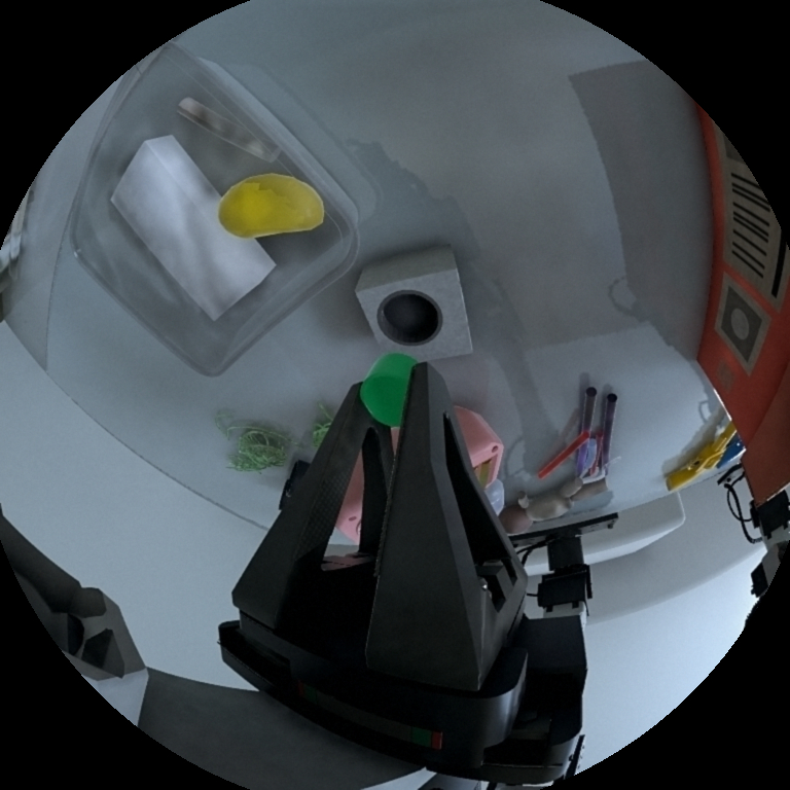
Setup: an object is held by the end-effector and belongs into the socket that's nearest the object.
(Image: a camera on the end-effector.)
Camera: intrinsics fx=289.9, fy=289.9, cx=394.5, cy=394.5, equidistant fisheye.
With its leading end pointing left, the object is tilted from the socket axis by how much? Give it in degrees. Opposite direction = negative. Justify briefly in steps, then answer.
Leading end at (400, 380)
10 mm back along its center line: (392, 398)
If it were straight, that would be at (398, 402)
The difference has a component of 6.2 px left
At about 3.15 px/mm, that's 6.2 / 3.15 = 2.0 mm
Its back end leans asin(2.0 / 10) = 12° that way, so its leading end points right
Final answer: -12
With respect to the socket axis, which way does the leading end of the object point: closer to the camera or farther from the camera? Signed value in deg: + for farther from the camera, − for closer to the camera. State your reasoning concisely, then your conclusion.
Leading end at (400, 380)
10 mm back along its center line: (392, 398)
If it were straight, that would be at (398, 402)
The difference has a component of 3.4 px closer to the camera
At about 2.0 px/mm, that's 3.4 / 2.0 = 1.7 mm
Its back end leans asin(1.7 / 10) = 10° that way, so its leading end points farther from the camera
Final answer: 10
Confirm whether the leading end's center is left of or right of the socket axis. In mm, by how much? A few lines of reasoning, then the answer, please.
Leading end at (400, 380), socket at (409, 319)
Gap along the axis ≈ 27.8 mm
Pushed straight in, it lands at (404, 331)
Its miss has a component of 4.4 px left
Scale that way ≈ 2.48 px/mm
Offset = 4.4 / 2.48 = 1.8 mm
Final answer: Left, 1.8 mm
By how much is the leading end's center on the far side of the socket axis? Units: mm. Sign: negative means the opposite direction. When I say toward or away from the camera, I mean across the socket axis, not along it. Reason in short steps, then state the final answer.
Leading end at (400, 380), socket at (409, 319)
Gap along the axis ≈ 27.8 mm
Pushed straight in, it lands at (404, 331)
Its miss has a component of 12.0 px farther from the camera
Scale that way ≈ 1.99 px/mm
Offset = 12.0 / 1.99 = 6.0 mm
Final answer: 6.0
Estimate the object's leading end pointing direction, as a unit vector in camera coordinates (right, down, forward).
[0.26, -0.61, 0.75]
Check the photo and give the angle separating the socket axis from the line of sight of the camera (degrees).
35 degrees
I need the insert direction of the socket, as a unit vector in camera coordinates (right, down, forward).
[0.07, -0.76, 0.65]
